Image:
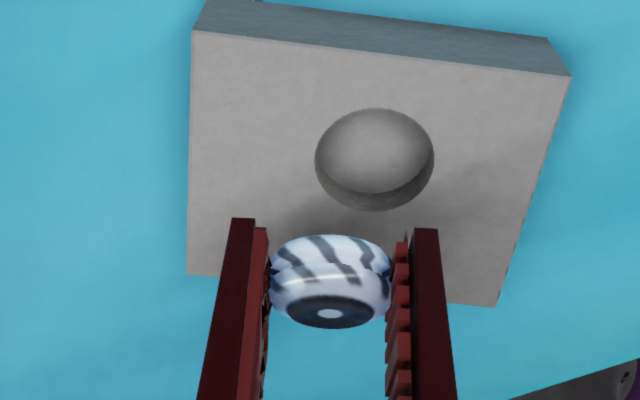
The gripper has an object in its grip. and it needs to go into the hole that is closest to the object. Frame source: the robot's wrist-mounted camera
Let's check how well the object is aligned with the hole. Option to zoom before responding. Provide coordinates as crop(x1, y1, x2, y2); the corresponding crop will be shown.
crop(170, 70, 460, 360)
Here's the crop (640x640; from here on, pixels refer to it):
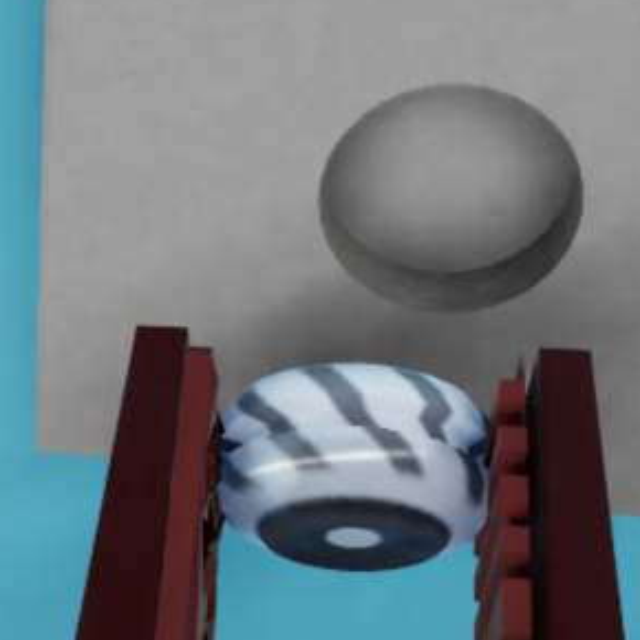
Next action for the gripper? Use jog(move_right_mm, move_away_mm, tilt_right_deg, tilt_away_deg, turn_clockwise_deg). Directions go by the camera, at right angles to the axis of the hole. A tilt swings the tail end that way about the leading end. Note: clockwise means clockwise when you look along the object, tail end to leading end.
jog(8.4, -8.0, 2, -27, 0)
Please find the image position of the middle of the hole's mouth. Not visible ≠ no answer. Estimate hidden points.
(450, 203)
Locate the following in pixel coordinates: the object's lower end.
(358, 402)
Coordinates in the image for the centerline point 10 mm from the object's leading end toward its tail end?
(353, 515)
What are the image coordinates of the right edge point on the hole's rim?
(584, 200)
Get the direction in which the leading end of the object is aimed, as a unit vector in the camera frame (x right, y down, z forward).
[0.04, -0.86, 0.50]
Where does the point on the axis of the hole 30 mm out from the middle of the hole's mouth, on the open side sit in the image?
(464, 406)
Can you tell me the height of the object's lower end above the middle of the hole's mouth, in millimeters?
18.9
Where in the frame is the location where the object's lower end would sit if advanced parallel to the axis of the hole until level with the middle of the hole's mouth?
(360, 279)
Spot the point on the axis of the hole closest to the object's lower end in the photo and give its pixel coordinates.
(458, 322)
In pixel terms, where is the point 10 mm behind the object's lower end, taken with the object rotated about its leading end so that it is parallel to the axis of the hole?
(356, 480)
